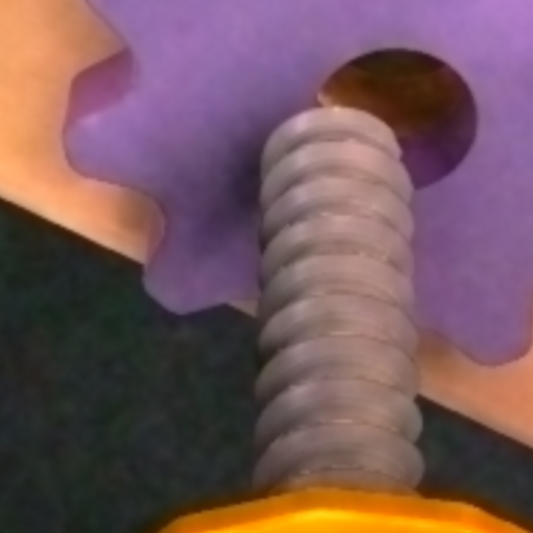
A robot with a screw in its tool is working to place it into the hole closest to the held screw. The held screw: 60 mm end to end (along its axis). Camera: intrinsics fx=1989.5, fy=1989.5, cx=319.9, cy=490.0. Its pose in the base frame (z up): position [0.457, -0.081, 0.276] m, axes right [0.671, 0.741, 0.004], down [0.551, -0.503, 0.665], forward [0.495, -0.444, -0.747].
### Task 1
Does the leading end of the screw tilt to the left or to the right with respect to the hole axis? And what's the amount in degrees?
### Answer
right, 1 degree

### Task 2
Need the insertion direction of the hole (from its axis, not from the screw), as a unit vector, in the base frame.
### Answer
[0.00, 0.00, -1.00]

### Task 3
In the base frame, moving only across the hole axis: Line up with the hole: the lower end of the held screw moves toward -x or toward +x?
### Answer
+x

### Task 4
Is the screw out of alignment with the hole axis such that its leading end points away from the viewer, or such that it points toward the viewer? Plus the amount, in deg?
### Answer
toward, 10 degrees

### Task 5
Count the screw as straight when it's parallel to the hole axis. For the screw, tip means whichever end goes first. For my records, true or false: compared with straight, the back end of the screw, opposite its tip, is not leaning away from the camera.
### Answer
False

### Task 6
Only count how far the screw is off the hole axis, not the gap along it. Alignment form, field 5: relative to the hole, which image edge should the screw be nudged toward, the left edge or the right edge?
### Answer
Right edge

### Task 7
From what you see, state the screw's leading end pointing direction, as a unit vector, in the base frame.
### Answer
[-0.12, 0.12, -0.99]

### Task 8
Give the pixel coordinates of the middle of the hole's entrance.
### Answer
(394, 124)

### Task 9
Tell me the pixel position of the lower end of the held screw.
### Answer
(331, 153)

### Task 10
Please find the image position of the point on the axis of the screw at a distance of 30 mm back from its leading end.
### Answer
(332, 444)

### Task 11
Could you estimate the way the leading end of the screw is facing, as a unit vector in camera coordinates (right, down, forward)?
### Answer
[0.00, -0.78, 0.62]

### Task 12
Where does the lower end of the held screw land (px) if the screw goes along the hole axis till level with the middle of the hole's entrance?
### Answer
(330, 124)
